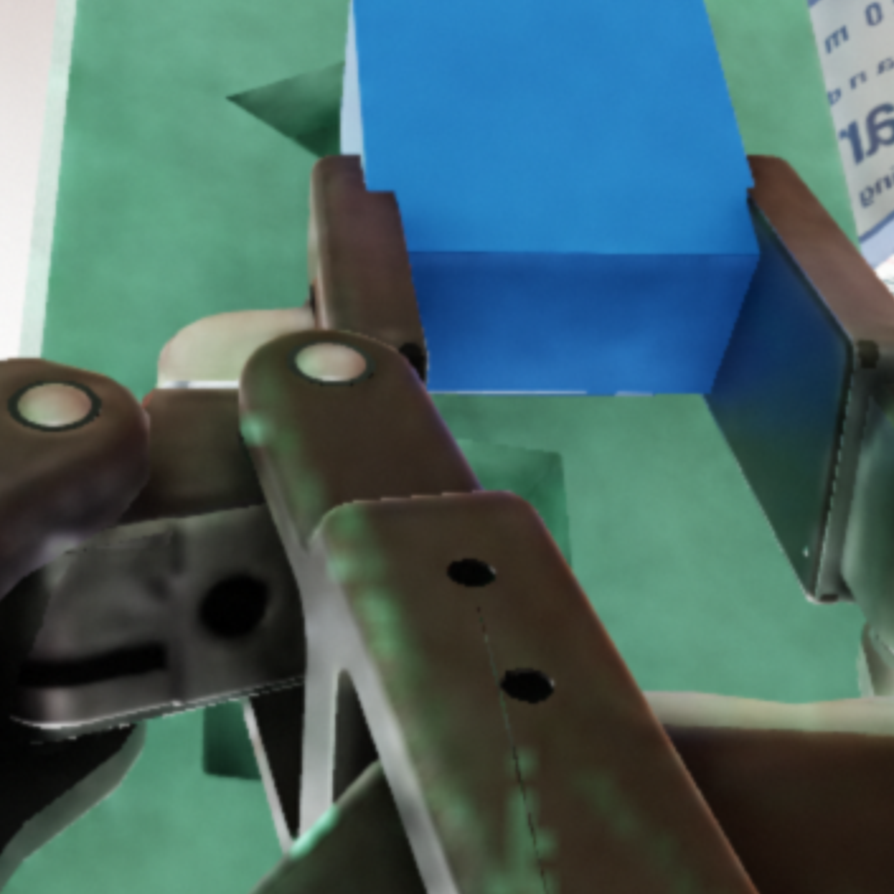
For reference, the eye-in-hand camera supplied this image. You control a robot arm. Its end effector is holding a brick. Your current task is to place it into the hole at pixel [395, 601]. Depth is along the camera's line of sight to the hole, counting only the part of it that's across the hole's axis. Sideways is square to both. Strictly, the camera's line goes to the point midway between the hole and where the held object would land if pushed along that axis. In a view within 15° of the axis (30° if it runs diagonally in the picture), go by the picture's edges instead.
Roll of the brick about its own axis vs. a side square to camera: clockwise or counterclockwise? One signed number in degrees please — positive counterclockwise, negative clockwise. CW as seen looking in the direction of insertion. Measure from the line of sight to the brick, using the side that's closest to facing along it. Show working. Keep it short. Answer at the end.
Across its leading end, its midline runs from (368, 280) to (659, 283)
Square to the camera, that would run from (370, 252) to (661, 313)
So it's rolled about 15° counterclockwise
Final answer: +15

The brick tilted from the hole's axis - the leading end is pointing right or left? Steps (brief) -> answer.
Leading end at (513, 282)
20 mm back along its center line: (541, 139)
If it were straight, that would be at (592, 164)
The difference has a component of 56.1 px left
At about 11.71 px/mm, that's 56.1 / 11.71 = 4.8 mm
Its rear end leans asin(4.8 / 20) = 14° that way, so its leading end points right
Final answer: Right

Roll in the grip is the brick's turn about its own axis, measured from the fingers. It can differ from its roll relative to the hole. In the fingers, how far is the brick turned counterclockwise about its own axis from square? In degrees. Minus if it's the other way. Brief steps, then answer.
Across its leading end, its midline runs from (368, 280) to (659, 283)
Square in the fingers, that would run from (368, 281) to (659, 283)
So it's rolled about 0°
Final answer: 0

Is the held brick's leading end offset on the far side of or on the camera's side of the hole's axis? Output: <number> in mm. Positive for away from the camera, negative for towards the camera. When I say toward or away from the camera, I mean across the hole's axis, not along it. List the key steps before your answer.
Leading end at (513, 282), hole at (395, 601)
Gap along the axis ≈ 22.6 mm
Pushed straight in, it lands at (439, 393)
Its miss has a component of 193.7 px away from the camera
Scale that way ≈ 8.55 px/mm
Offset = 193.7 / 8.55 = 22.7 mm
Final answer: +22.7
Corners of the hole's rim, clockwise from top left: (214, 404), (561, 453), (595, 820), (201, 774)
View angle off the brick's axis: 40°
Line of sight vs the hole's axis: 28°
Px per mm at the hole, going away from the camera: 9.2
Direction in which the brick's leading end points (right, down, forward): [0.02, 0.71, 0.71]
